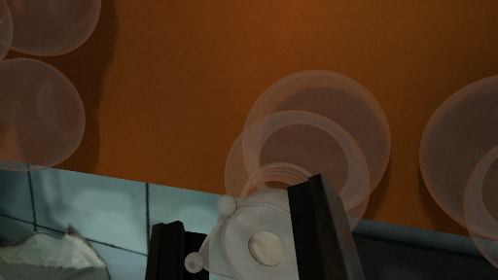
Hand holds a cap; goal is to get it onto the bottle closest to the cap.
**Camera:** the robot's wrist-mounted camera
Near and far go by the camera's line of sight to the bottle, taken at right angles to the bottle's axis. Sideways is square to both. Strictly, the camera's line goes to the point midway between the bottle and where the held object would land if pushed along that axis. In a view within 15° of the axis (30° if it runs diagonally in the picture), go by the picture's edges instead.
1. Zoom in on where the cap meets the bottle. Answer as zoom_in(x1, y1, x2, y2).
zoom_in(160, 110, 330, 280)
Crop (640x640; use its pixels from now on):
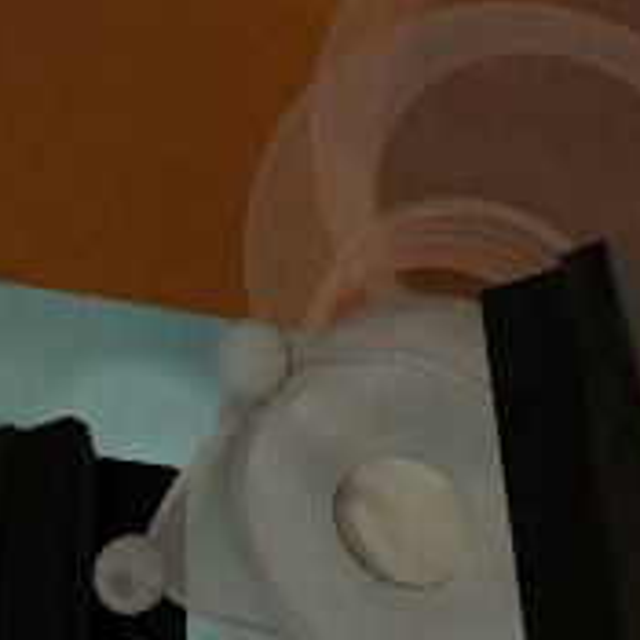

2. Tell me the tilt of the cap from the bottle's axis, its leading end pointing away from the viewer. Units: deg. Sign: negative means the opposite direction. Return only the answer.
3.3

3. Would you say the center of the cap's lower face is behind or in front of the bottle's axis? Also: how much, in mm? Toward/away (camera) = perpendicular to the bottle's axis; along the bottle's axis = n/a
behind, 1.9 mm

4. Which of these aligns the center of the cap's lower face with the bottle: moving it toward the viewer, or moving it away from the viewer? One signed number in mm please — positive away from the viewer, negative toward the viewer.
-1.9

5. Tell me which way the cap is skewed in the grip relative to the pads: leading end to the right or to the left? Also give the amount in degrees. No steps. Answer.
right, 1.3°

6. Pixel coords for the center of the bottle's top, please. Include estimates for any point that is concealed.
(442, 399)

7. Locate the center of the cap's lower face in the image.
(442, 459)

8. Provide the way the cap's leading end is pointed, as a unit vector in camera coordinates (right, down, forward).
[0.34, -0.20, 0.92]

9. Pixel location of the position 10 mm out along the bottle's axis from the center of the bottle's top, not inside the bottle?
(420, 442)

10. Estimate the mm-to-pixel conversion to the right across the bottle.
8.7

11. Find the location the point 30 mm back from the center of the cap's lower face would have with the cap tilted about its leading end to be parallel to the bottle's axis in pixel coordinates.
(364, 625)

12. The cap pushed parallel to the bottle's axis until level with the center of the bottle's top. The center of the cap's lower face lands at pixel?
(458, 424)
